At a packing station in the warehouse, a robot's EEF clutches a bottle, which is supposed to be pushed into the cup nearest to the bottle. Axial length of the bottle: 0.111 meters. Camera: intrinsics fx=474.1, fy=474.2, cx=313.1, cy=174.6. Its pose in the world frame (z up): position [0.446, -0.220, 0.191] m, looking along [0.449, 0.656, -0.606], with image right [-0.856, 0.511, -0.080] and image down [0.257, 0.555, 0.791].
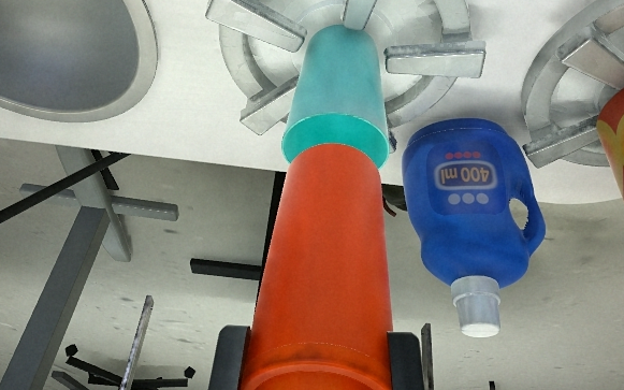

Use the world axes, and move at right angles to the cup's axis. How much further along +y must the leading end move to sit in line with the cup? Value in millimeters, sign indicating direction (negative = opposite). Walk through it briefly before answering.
Move right ≈ -0.1 mm, along [-0.85, 0.52, 0.00]
Move to the far side ≈ 20.8 mm, along [0.52, 0.85, 0.00]
y: -0.1 × 0.52 + 20.8 × 0.85 = 17.6 mm
So: 17.6

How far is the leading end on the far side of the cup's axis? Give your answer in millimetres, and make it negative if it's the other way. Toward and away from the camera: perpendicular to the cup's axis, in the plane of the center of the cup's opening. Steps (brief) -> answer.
Leading end at [333, 183], cup at [335, 150]
Gap along the axis ≈ 33.3 mm
Pushed straight in, it lands at [337, 117]
Its miss has a component of 33.3 px to the near side
Scale that way ≈ 1.6 px/mm
Offset = 33.3 / 1.6 = 20.8 mm
So: -20.8

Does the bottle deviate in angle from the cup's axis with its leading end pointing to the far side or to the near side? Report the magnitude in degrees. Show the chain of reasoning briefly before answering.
If it were straight, the bottle would be seen about 53° from end-on
It's seen about 35° from end-on
Its tail end leans 53 - 35 = 18° to the near side, so its leading end points to the far side
So: Far side, 18°

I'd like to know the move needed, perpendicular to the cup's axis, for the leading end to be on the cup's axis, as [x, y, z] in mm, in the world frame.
[10.9, 17.7, 0.0]

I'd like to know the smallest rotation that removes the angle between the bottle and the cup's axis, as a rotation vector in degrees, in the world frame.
[-16, 9, 0]

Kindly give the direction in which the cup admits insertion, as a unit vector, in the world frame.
[0.00, 0.00, -1.00]
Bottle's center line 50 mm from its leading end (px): [325, 287]
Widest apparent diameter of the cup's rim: 103 px
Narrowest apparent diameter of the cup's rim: 67 px
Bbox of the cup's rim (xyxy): [283, 114, 387, 181]
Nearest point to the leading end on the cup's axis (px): [330, 214]
